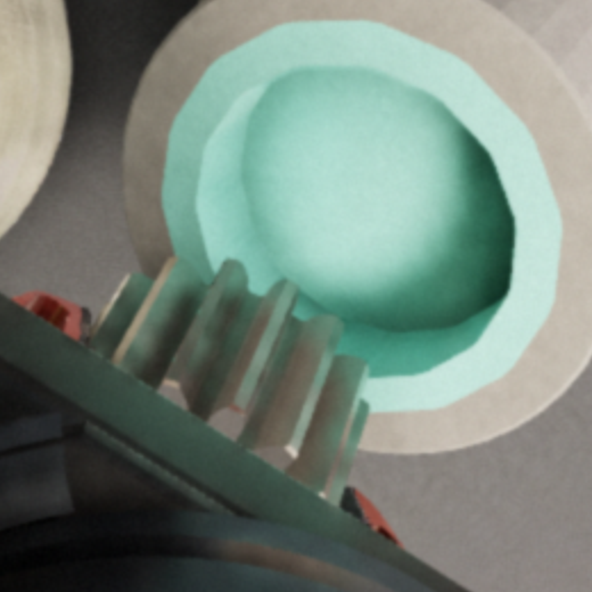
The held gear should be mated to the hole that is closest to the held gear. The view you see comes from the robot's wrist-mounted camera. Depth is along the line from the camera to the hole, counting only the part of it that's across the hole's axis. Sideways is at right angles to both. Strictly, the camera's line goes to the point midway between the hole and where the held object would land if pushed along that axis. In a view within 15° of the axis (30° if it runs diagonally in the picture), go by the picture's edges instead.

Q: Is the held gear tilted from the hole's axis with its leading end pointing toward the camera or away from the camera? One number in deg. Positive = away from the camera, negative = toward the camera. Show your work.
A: Leading end at [233, 366]
10 mm back along its center line: [211, 413]
If it were straight, that would be at [202, 399]
The difference has a component of 4.6 px away from the camera
At about 5.1 px/mm, that's 4.6 / 5.1 = 0.9 mm
Its back end leans asin(0.9 / 10) = 5° that way, so its leading end points toward the camera
Answer: -5
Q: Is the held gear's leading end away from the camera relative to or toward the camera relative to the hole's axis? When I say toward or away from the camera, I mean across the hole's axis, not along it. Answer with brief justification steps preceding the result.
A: Leading end at [233, 366], hole at [346, 230]
Gap along the axis ≈ 9.7 mm
Pushed straight in, it lands at [260, 336]
Its miss has a component of 135.6 px away from the camera
Scale that way ≈ 5.47 px/mm
Offset = 135.6 / 5.47 = 24.8 mm
Answer: away
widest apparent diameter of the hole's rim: 340 px
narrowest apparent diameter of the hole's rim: 290 px
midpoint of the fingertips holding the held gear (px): [212, 406]
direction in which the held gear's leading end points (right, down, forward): [0.32, -0.65, 0.69]
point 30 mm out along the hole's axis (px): [255, 325]
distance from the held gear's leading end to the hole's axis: 24.9 mm
